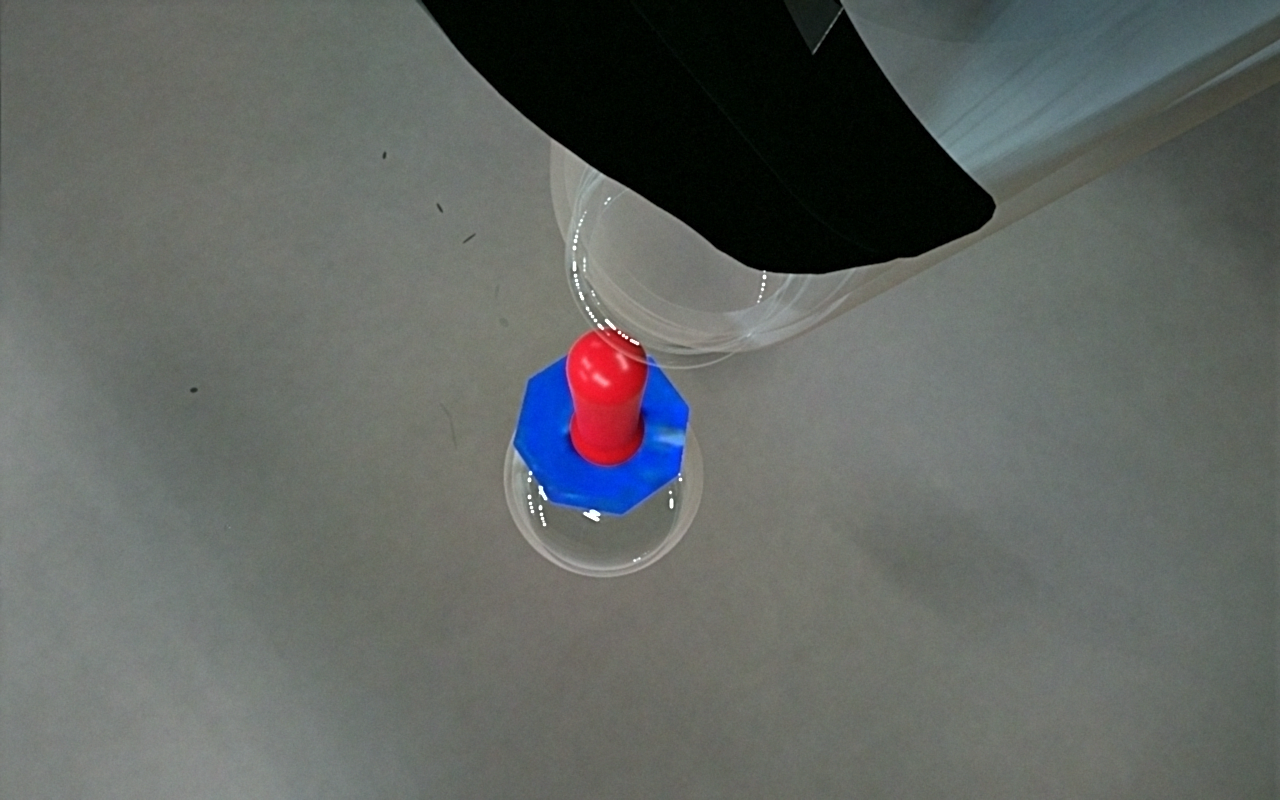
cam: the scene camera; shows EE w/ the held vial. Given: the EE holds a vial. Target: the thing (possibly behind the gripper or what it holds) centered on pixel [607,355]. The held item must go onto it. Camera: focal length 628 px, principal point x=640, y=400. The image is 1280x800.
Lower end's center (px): x=673, y=263
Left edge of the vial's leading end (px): x=565, y=247
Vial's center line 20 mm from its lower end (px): x=726, y=177
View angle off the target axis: 22 deg
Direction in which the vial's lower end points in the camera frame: [-0.15, 0.11, 0.98]
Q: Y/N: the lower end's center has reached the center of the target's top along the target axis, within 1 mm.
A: No
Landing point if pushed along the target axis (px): x=655, y=355
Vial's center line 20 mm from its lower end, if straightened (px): x=699, y=132
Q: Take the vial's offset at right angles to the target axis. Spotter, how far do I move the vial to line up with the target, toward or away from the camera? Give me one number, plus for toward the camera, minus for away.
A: +0.8 mm
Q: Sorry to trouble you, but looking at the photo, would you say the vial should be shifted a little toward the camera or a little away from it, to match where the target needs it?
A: toward
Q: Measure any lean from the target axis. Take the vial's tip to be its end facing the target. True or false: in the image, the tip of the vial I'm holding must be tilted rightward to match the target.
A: True
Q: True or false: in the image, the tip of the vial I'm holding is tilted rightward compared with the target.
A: False
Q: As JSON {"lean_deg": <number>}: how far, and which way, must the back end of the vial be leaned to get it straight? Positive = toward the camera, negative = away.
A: {"lean_deg": -10}
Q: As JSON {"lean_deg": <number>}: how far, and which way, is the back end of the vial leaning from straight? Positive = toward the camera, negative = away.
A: {"lean_deg": 10}
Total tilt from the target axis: 12 deg
